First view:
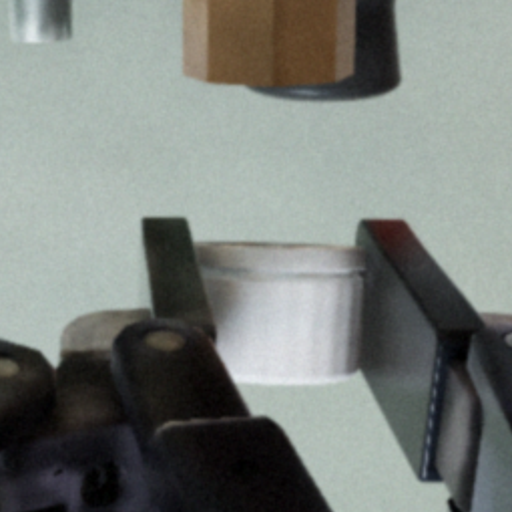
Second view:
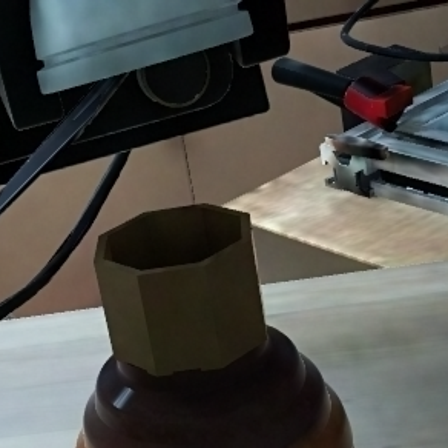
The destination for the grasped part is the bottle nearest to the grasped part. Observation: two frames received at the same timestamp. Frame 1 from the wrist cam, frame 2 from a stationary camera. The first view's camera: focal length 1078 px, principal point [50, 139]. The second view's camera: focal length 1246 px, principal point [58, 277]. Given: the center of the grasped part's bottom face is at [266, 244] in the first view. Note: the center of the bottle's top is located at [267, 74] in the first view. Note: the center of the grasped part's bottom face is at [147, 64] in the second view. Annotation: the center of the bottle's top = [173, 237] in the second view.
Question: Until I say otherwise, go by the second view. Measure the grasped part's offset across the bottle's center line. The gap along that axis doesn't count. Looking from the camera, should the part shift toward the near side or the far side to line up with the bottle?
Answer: Far side

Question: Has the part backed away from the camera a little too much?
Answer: No

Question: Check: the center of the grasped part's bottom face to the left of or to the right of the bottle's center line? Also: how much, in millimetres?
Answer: 0.8 mm right

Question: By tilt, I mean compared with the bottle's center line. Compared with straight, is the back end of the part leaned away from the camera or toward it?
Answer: Away from the camera
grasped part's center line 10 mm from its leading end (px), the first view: [265, 309]
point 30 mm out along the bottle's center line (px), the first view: [264, 268]
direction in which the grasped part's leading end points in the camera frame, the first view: [0.02, -1.00, 0.07]
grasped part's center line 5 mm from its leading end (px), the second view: [137, 28]
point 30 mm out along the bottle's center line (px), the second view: [136, 39]
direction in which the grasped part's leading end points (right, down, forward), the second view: [0.28, 0.95, 0.15]
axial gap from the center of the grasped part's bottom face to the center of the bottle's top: 26.6 mm
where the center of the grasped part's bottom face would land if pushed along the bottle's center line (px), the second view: [178, 241]
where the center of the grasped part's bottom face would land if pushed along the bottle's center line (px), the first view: [268, 72]
